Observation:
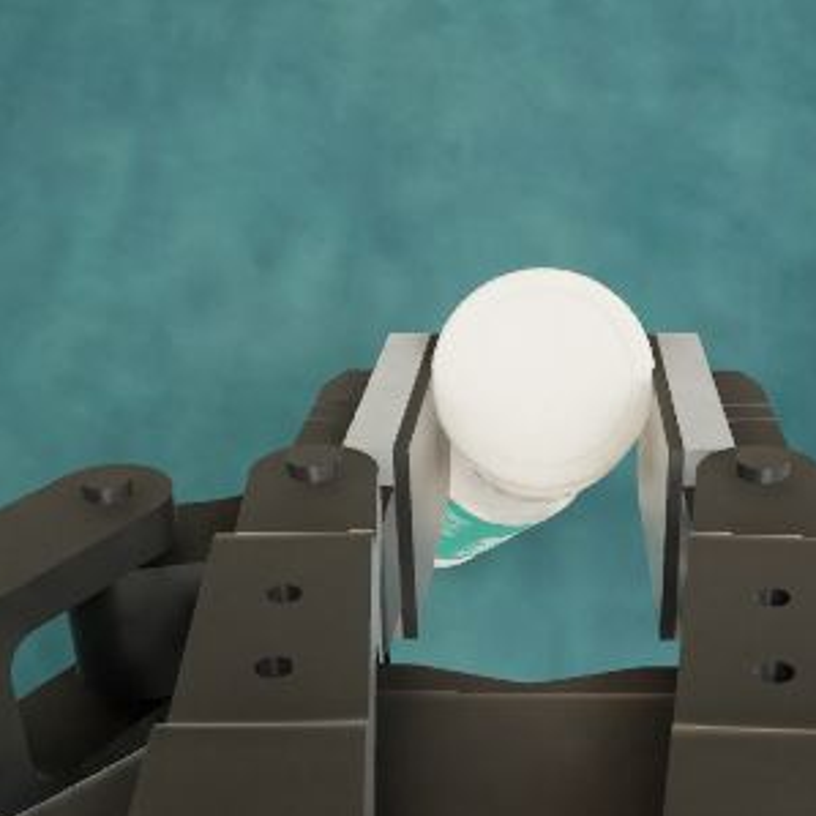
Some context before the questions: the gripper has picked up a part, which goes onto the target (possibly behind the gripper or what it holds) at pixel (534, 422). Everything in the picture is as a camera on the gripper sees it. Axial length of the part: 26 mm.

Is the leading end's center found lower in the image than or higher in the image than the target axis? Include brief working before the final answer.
Leading end at [542, 402], target at [534, 422]
Gap along the axis ≈ 3.8 mm
Pushed straight on, it lands at [535, 408]
Its miss has a component of 13.3 px up in the image
Scale that way ≈ 7.25 px/mm
Offset = 13.3 / 7.25 = 1.8 mm
Answer: Higher

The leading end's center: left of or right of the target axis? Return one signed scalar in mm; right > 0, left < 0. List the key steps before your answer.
Leading end at [542, 402], target at [534, 422]
Gap along the axis ≈ 3.8 mm
Pushed straight on, it lands at [535, 408]
Its miss has a component of 1.4 px right
Scale that way ≈ 7.26 px/mm
Offset = 1.4 / 7.26 = 0.2 mm
Answer: 0.2

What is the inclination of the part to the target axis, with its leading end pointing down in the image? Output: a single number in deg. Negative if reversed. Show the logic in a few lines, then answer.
Leading end at [542, 402]
20 mm back along its center line: [542, 383]
If it were straight, that would be at [583, 364]
The difference has a component of 19.2 px down in the image
At about 8.3 px/mm, that's 19.2 / 8.3 = 2.3 mm
Its back end leans asin(2.3 / 20) = 7° that way, so its leading end points up in the image
Answer: -7

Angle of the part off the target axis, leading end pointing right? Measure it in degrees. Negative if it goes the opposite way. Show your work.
Leading end at [542, 402]
20 mm back along its center line: [542, 383]
If it were straight, that would be at [583, 364]
The difference has a component of 38.9 px left
At about 8.33 px/mm, that's 38.9 / 8.33 = 4.7 mm
Its back end leans asin(4.7 / 20) = 14° that way, so its leading end points right
Answer: 14
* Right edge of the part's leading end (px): [638, 404]
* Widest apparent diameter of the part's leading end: 191 px
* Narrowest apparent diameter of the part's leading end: 188 px
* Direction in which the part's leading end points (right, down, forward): [0.02, 0.26, 0.97]
